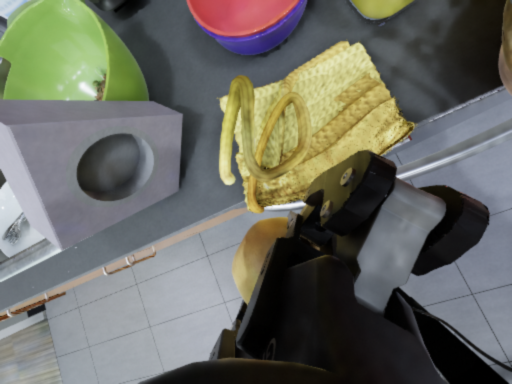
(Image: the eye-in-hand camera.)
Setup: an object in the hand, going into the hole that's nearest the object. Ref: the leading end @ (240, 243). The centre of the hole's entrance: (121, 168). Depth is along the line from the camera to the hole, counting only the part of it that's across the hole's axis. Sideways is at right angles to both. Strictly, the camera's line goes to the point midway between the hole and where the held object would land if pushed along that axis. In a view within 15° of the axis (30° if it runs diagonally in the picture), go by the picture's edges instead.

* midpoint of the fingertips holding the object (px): (279, 254)
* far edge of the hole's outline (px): (145, 183)
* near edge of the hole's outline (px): (87, 148)
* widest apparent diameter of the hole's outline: 81 px
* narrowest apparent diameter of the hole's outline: 63 px
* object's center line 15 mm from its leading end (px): (258, 253)
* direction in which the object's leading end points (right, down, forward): [-0.89, -0.45, 0.09]
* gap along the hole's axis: 127.2 mm
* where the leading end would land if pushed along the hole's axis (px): (121, 173)

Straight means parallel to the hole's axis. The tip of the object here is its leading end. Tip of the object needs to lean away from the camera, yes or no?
Yes

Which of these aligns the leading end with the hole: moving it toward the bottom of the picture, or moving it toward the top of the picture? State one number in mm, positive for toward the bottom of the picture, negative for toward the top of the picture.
-3.4

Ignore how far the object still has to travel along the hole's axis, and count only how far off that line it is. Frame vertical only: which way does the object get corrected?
Toward the top

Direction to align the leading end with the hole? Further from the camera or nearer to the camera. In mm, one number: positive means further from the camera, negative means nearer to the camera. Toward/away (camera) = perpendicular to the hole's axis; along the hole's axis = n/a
-2.3

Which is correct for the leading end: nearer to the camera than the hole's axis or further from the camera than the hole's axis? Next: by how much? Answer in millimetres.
further, 2.3 mm
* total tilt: 8 degrees
